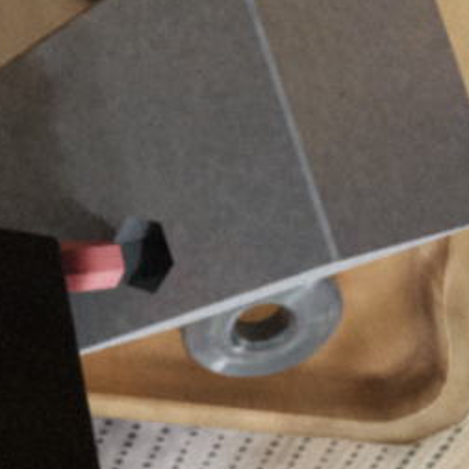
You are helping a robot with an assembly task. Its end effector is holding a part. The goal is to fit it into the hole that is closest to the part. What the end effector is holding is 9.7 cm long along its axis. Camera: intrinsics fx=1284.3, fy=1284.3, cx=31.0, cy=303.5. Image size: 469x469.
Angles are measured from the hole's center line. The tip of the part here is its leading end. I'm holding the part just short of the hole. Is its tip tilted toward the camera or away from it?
Toward the camera.

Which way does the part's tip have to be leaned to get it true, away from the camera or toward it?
Away

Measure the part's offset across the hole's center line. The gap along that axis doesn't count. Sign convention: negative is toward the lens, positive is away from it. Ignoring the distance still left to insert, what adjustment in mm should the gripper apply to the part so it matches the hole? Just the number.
-5

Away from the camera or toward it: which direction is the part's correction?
Toward the camera.

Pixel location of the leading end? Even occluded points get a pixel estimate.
[110, 262]

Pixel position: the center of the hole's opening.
[141, 254]

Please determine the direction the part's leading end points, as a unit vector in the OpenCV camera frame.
[0.88, -0.10, 0.47]

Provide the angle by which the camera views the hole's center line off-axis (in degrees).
46°

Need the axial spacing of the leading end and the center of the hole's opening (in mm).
2 mm

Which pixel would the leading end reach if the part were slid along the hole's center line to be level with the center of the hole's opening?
[121, 259]

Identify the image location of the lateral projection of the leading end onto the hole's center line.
[131, 256]
